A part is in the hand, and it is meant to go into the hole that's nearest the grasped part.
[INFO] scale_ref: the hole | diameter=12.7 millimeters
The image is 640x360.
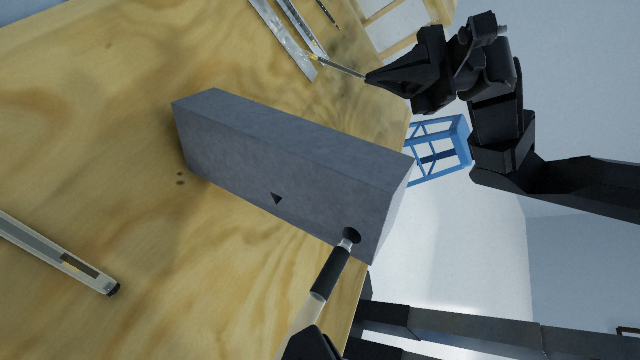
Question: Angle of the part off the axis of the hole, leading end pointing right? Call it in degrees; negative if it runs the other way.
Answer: -6

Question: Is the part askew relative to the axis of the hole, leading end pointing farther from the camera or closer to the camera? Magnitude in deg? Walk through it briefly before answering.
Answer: If it were straight, the part would be seen about 52° from end-on
It's seen about 62° from end-on
Its rear end leans 62 - 52 = 10° farther from the camera, so its leading end points closer to the camera
Final answer: Closer, 10 deg

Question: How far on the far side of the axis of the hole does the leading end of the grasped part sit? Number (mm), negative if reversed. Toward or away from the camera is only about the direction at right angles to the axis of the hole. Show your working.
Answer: Leading end at (347,241), hole at (351,235)
Gap along the axis ≈ 1.3 mm
Pushed straight in, it lands at (348,240)
Its miss has a component of 6.0 px farther from the camera
Scale that way ≈ 1.07 px/mm
Offset = 6.0 / 1.07 = 5.6 mm
Final answer: 5.6
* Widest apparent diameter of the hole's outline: 22 px
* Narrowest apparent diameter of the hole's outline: 14 px
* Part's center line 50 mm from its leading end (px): (305,320)
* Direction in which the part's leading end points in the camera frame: [0.48, -0.66, 0.59]
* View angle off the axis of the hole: 50 deg
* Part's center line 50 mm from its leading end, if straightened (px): (300,309)
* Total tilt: 11 deg
